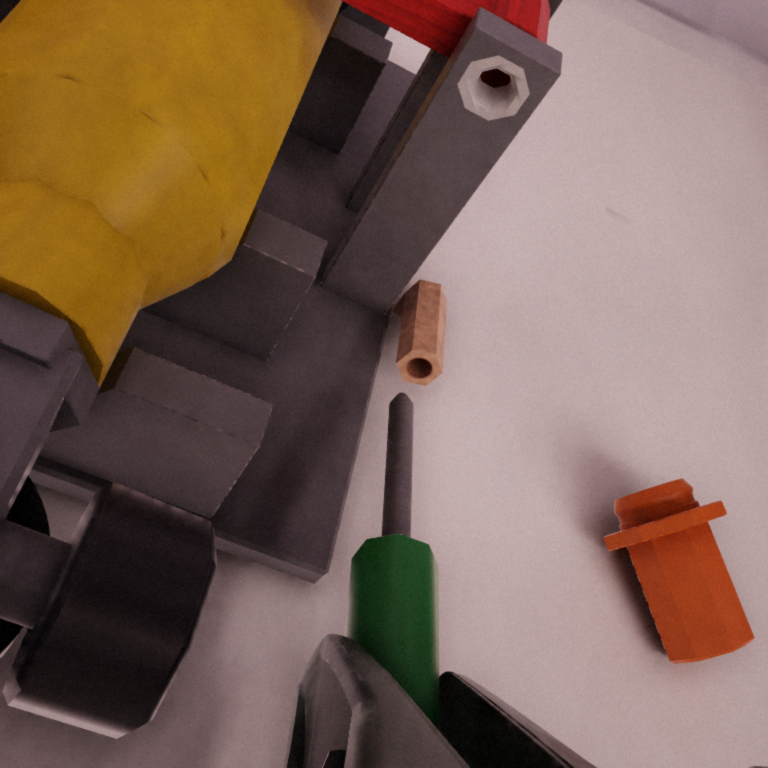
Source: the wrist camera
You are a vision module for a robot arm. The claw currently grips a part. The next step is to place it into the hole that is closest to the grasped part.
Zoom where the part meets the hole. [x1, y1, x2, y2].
[330, 320, 500, 490]
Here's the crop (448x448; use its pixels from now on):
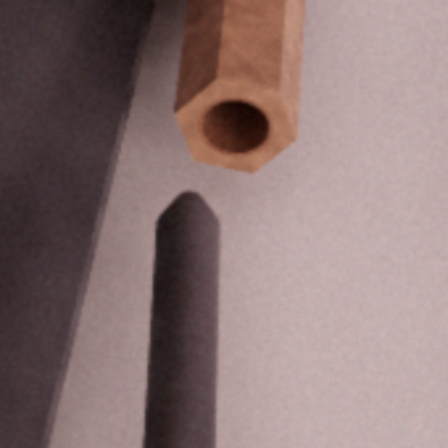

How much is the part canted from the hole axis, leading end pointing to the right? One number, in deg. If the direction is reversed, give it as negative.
-3

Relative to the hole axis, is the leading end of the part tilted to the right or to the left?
Left

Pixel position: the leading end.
[189, 199]

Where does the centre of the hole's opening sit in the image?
[235, 127]

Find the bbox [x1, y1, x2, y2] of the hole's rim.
[202, 100, 268, 153]

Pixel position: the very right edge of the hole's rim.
[269, 130]

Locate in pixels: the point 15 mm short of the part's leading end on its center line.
[185, 311]

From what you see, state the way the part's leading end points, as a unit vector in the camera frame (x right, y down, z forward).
[0.04, -0.64, 0.76]

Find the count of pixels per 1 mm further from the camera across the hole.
8.0

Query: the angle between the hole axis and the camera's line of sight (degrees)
38

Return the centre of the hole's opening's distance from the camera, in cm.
21.3 cm

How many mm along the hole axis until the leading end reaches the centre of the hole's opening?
13.8 mm

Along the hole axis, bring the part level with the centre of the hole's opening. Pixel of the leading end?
[200, 109]

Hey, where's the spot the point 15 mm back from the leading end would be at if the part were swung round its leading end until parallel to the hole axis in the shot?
[177, 309]

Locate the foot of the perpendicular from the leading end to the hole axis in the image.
[227, 217]

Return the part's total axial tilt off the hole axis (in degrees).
3
